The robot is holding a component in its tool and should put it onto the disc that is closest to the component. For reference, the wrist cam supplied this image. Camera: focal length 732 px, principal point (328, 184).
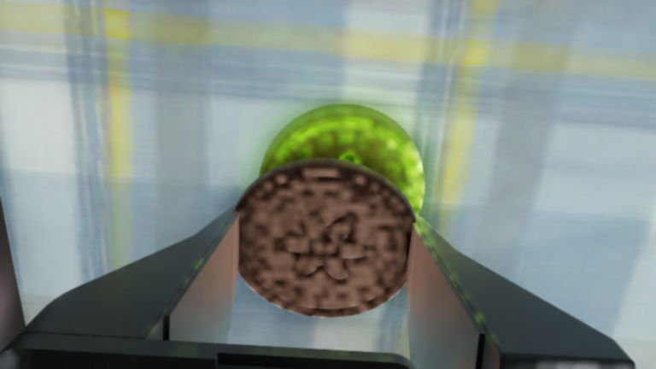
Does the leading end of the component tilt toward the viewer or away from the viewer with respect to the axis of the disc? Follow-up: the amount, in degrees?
0.2° away
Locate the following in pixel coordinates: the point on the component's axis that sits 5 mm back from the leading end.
(323, 244)
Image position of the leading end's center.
(324, 234)
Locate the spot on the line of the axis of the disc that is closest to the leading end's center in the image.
(341, 214)
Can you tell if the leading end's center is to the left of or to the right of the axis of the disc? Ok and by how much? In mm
4 mm left
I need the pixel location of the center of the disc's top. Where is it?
(341, 195)
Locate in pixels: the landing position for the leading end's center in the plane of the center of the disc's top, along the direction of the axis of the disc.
(325, 215)
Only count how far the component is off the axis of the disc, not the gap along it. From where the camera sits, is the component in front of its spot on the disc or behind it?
behind
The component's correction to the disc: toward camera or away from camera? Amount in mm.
Toward camera, 6 mm.
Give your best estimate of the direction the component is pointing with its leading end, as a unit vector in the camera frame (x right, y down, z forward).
[0.03, -0.45, 0.89]
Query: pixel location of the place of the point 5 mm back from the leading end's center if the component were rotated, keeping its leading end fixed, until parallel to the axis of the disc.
(323, 244)
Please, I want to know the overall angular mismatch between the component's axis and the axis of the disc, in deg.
0.7
